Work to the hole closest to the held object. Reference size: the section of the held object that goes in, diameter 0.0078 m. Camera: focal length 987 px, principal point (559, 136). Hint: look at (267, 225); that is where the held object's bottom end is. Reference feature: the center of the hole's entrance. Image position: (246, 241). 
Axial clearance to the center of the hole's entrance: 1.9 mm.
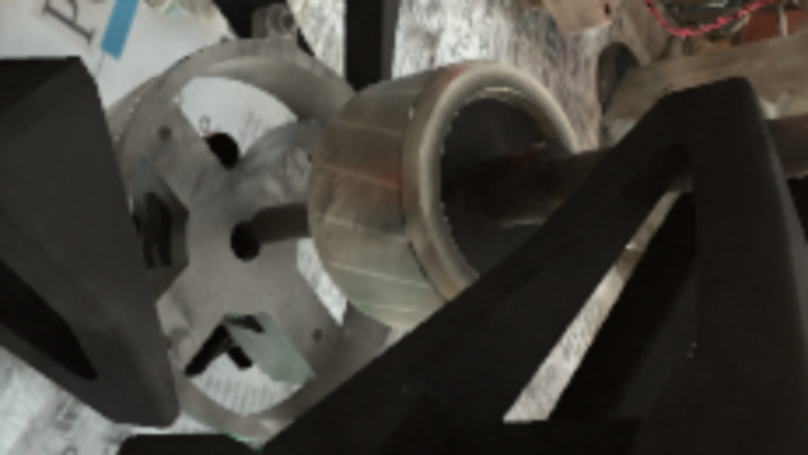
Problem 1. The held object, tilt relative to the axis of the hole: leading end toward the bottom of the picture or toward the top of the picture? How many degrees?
Up, 1°

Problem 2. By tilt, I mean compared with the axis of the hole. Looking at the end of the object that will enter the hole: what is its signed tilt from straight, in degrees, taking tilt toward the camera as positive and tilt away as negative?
-8°

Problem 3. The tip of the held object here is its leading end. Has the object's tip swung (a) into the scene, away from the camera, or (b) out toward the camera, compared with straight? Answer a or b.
a

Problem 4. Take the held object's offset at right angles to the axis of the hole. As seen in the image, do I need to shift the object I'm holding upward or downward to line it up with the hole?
downward

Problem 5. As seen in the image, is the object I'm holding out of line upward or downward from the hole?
upward

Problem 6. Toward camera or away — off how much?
4.5 mm away from the camera.

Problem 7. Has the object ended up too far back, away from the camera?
Yes

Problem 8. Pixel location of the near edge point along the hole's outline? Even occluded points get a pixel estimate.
(230, 243)

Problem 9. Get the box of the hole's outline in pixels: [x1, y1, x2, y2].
[230, 221, 261, 260]

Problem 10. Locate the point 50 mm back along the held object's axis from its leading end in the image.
(436, 199)

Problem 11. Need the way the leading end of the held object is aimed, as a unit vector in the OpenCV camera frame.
[-0.78, 0.15, 0.60]

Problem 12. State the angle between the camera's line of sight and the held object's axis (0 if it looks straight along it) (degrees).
36°

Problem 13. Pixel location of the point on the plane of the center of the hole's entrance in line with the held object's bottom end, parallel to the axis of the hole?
(260, 226)

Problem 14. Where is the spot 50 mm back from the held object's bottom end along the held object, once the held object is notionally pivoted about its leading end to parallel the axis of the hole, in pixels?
(461, 192)
